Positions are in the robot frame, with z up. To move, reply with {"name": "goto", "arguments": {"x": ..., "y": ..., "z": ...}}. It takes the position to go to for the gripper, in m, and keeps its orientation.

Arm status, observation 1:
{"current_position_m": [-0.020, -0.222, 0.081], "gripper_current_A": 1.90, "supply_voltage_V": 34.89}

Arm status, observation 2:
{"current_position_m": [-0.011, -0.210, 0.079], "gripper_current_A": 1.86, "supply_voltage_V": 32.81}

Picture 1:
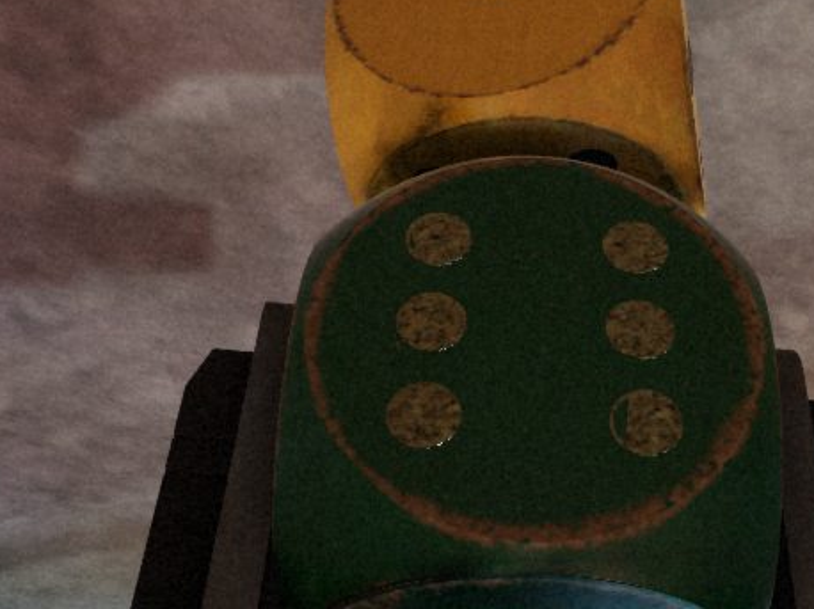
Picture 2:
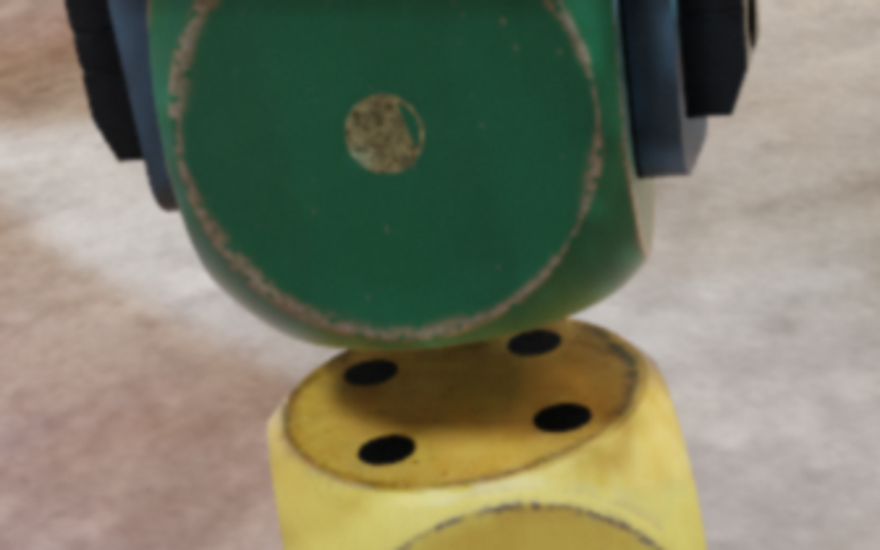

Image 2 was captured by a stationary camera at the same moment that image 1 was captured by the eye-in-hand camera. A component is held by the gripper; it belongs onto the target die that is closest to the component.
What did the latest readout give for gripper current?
1.86 A
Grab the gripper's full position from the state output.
[-0.011, -0.210, 0.079]
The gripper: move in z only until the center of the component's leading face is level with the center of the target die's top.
{"name": "goto", "arguments": {"x": -0.011, "y": -0.210, "z": 0.067}}
